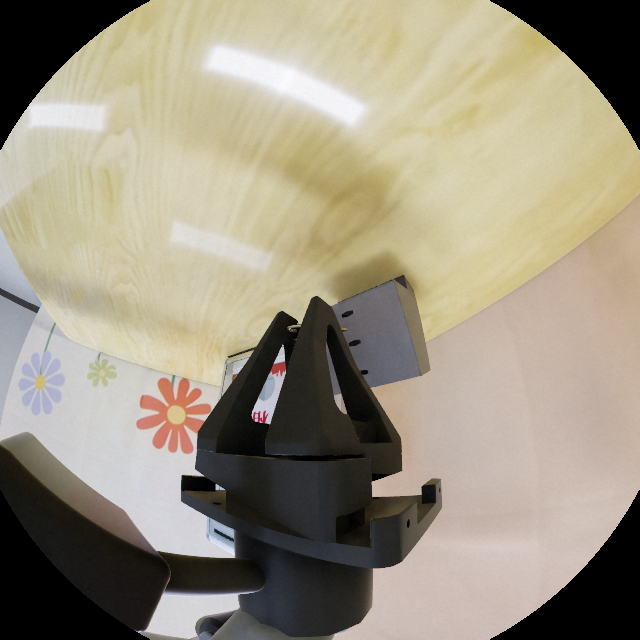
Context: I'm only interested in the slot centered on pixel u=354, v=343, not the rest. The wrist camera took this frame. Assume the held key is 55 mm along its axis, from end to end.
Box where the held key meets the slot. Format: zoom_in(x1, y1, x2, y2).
zoom_in(320, 280, 420, 380)
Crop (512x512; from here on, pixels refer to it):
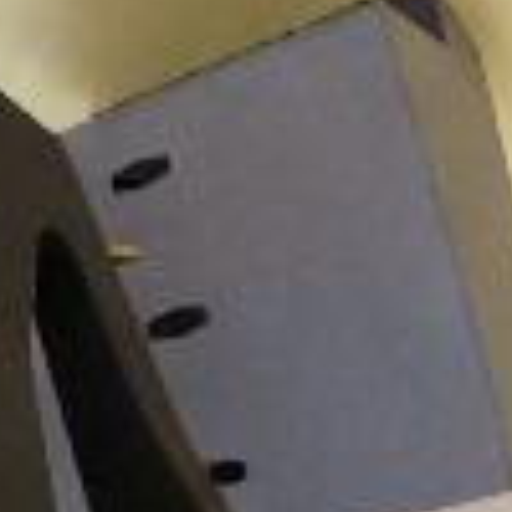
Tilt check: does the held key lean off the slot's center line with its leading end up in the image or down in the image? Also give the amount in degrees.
Can't tell exactly from this view: somewhere between 34° up and 3° down. A closer look or another angle would help.
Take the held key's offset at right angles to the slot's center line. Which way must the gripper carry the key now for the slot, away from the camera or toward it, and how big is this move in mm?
Away from the camera, 3 mm.
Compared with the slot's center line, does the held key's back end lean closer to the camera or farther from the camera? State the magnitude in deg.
Hard to tell from this view: probably between 25° closer and 17° farther. A closer look or another angle would help.
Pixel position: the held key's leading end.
[132, 256]
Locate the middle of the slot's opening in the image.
[176, 323]
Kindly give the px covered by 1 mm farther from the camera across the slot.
6.3
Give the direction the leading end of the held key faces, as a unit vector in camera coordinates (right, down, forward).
[0.57, 0.03, 0.82]
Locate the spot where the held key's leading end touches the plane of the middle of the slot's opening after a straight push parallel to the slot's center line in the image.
[200, 262]
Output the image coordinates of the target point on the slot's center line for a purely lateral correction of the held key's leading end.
[106, 322]
